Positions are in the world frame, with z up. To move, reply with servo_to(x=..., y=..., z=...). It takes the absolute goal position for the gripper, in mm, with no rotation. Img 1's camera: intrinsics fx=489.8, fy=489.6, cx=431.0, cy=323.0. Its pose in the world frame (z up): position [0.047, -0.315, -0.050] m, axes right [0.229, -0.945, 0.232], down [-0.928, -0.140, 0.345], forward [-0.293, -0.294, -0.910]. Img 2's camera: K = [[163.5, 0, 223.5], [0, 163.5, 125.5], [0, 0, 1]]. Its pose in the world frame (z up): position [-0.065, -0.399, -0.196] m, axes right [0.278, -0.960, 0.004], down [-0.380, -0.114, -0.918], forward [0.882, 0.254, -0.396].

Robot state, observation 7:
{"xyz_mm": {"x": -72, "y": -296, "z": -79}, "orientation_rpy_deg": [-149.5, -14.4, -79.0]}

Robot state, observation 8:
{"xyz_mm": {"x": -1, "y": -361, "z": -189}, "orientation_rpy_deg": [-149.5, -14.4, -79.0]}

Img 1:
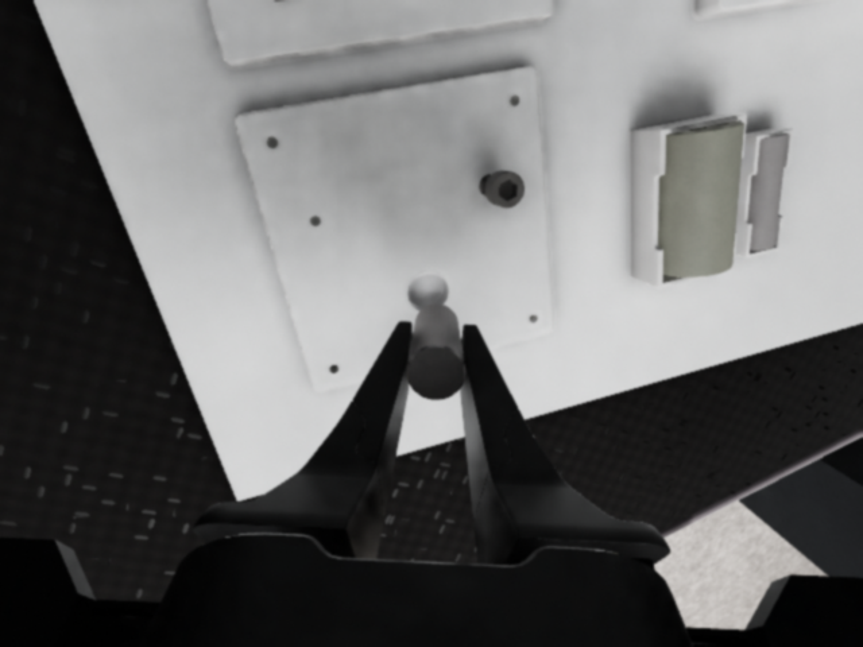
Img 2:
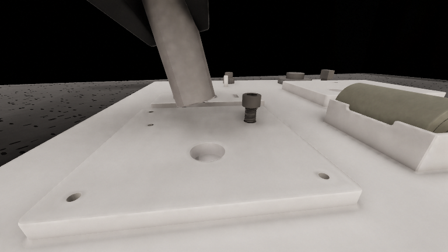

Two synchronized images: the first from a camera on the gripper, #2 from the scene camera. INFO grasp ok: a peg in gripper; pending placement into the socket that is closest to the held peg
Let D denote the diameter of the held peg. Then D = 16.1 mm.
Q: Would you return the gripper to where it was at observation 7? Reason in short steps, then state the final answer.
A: Now at {"x": -1, "y": -361, "z": -189}
Move by {"x": -71, "y": 65, "z": 110}
x: -1 - 71 = -72
y: -361 + 65 = -296
z: -189 + 110 = -79
Answer: servo_to(x=-72, y=-296, z=-79)
